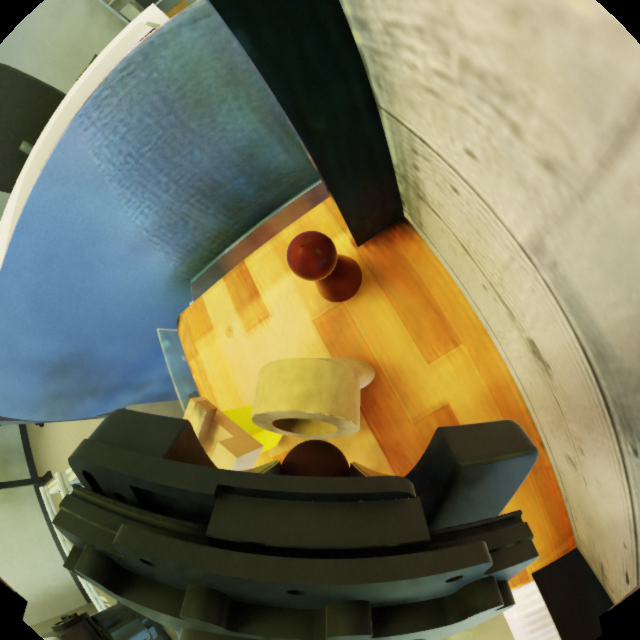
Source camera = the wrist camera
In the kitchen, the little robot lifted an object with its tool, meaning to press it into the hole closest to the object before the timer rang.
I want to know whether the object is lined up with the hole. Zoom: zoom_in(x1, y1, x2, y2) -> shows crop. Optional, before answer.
zoom_in(240, 370, 390, 520)
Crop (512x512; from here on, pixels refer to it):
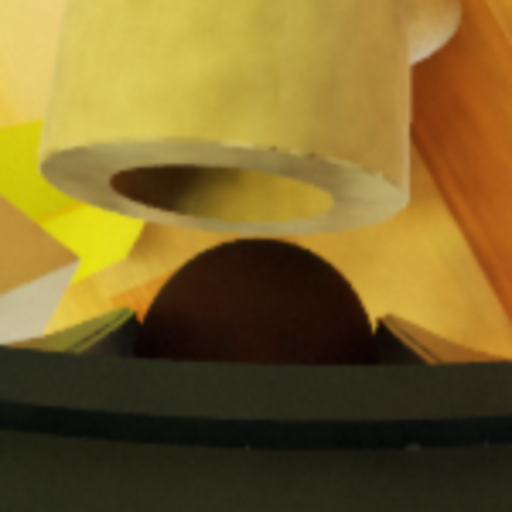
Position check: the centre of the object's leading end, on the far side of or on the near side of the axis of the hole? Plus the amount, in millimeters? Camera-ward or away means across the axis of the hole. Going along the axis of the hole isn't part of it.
Hard to tell from this view: somewhere between 3.0 mm to the near side and 7.0 mm to the far side. A closer look or another angle would help.
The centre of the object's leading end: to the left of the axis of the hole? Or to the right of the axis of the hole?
right
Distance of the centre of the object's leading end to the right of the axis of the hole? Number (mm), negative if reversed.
8.1
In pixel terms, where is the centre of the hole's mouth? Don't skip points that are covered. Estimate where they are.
[221, 196]
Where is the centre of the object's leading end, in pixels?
[267, 239]
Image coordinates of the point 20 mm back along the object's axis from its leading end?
[256, 358]
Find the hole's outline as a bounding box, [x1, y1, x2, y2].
[108, 164, 334, 221]
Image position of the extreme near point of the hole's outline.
[220, 166]
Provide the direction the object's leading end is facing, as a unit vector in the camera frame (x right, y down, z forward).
[0.08, -0.82, 0.57]
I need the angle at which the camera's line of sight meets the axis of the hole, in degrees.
76 deg
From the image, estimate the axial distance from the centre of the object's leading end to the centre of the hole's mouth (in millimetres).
5.9 mm
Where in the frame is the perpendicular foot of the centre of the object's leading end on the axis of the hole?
[217, 231]
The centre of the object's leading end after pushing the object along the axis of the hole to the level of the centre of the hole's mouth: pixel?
[269, 205]
